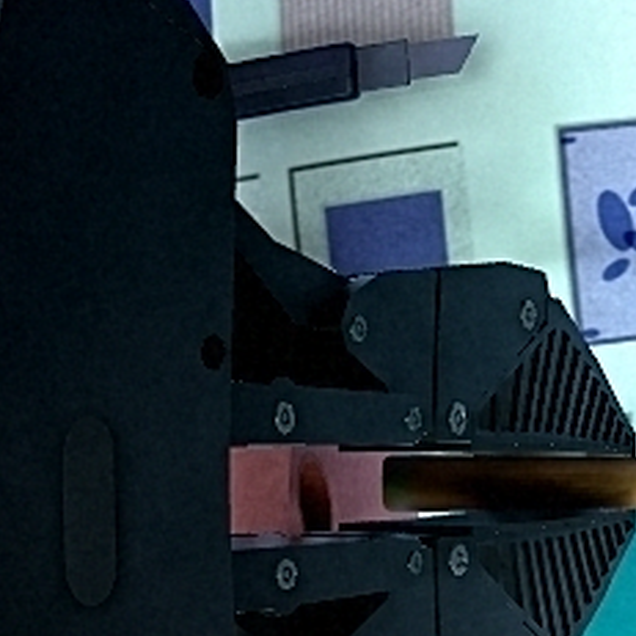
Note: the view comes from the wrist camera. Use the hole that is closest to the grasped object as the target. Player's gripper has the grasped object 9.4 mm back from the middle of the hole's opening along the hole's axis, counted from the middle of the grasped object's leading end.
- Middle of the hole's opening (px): (316, 504)
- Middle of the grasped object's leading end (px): (382, 483)
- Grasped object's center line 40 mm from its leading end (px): (578, 483)
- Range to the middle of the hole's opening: 20.7 cm
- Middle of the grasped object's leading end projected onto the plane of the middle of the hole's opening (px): (339, 490)
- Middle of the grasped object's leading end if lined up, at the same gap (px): (362, 498)
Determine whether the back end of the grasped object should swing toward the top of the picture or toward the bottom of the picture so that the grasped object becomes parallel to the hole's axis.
Up
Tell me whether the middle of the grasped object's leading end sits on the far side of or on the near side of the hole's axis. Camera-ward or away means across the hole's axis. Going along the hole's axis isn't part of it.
Far side
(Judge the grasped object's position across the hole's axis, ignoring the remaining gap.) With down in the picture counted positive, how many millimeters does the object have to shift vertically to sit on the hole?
2.1 mm
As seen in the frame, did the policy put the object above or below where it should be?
Above
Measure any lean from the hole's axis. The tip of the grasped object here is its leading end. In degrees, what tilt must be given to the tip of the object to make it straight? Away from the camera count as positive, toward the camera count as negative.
+13°
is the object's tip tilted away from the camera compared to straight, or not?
no
